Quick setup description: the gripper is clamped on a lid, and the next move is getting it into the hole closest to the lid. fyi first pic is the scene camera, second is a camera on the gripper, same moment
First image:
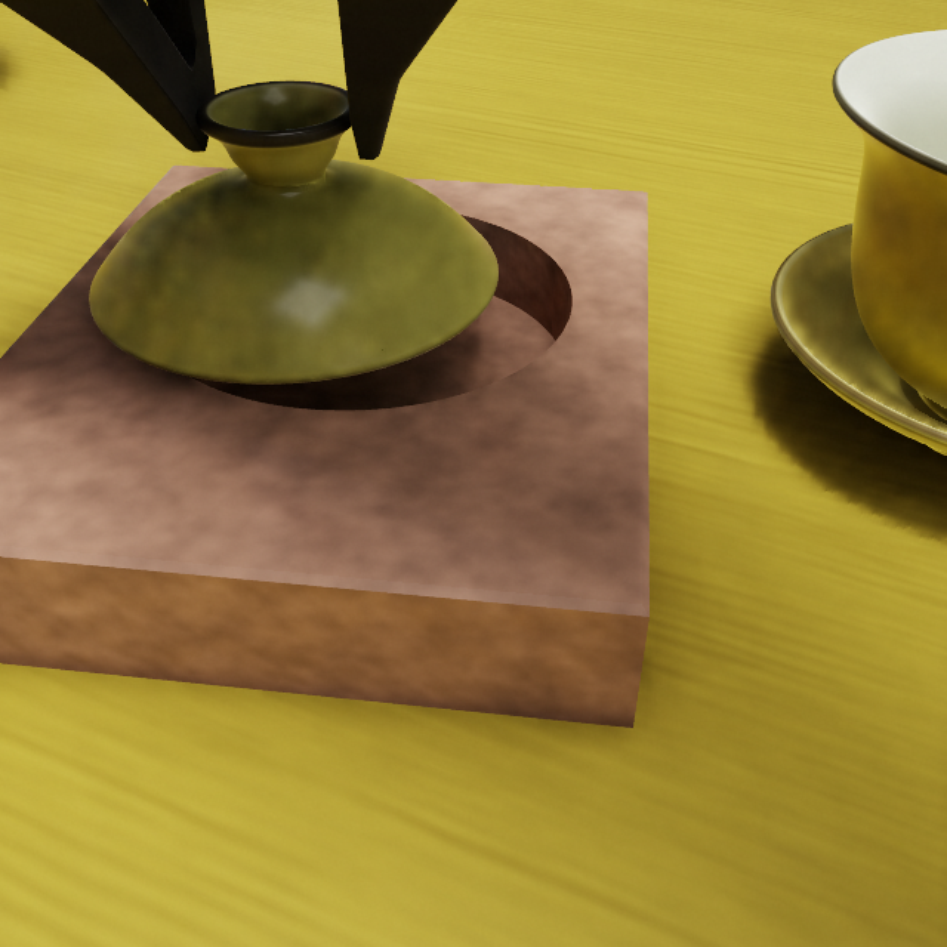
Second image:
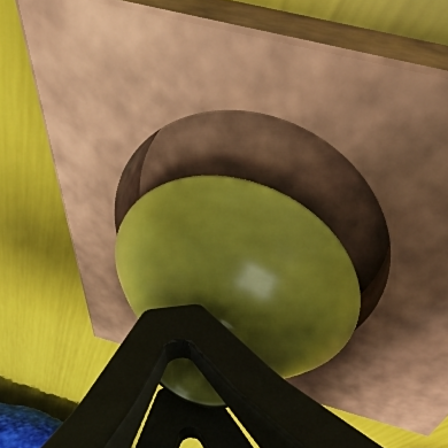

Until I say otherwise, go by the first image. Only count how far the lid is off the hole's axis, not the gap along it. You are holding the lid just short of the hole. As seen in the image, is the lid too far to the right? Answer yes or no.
No
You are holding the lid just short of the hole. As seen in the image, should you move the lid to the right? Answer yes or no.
Yes
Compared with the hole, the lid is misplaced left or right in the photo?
Left
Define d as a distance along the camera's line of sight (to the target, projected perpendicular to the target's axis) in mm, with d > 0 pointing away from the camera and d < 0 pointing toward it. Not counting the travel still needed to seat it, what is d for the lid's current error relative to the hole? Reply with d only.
4.9
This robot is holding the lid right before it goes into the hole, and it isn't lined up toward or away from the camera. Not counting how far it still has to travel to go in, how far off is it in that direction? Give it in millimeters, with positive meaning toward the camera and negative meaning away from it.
-4.9 mm
